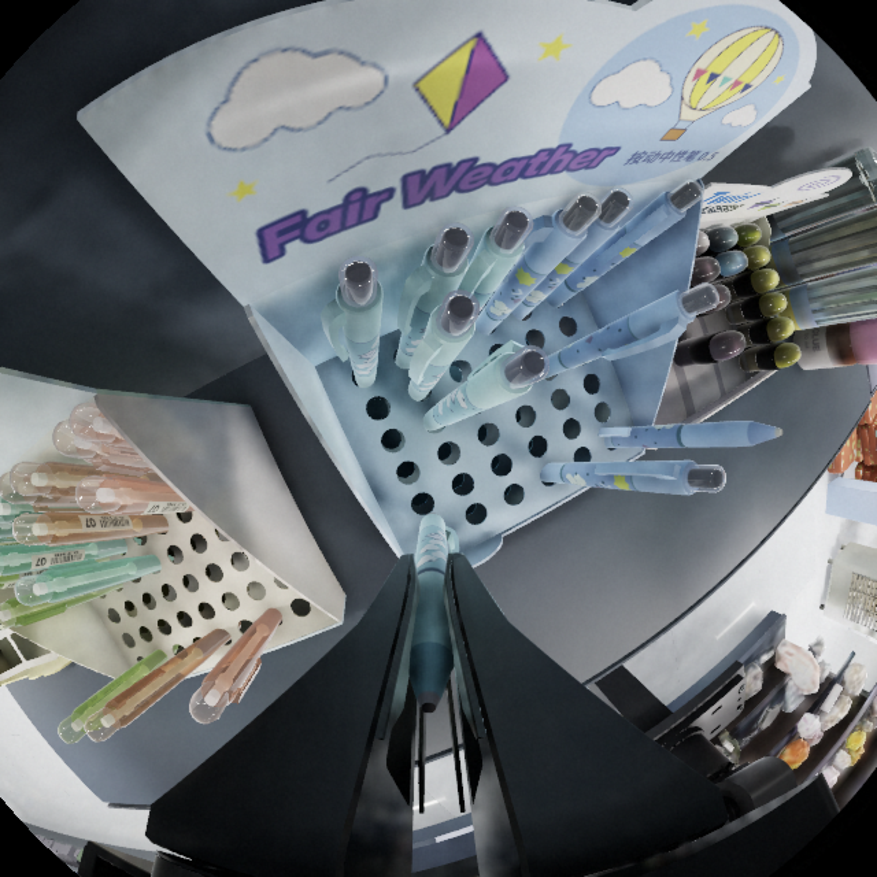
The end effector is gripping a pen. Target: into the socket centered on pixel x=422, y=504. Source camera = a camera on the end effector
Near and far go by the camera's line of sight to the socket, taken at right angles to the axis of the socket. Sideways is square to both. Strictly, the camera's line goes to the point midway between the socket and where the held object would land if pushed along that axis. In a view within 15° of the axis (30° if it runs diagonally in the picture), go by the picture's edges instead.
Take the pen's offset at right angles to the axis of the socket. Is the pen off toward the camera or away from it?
away

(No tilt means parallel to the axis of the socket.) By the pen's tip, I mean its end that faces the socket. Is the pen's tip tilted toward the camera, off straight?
No.

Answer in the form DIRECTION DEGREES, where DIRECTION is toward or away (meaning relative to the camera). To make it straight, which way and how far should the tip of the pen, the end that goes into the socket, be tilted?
toward 7

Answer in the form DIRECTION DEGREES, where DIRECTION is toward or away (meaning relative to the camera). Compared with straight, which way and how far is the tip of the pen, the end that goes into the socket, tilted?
away 7

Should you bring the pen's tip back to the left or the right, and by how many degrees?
The left, 6°

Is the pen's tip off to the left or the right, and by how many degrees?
The right, 6°

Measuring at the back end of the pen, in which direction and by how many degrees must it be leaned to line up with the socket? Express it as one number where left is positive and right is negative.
-6°
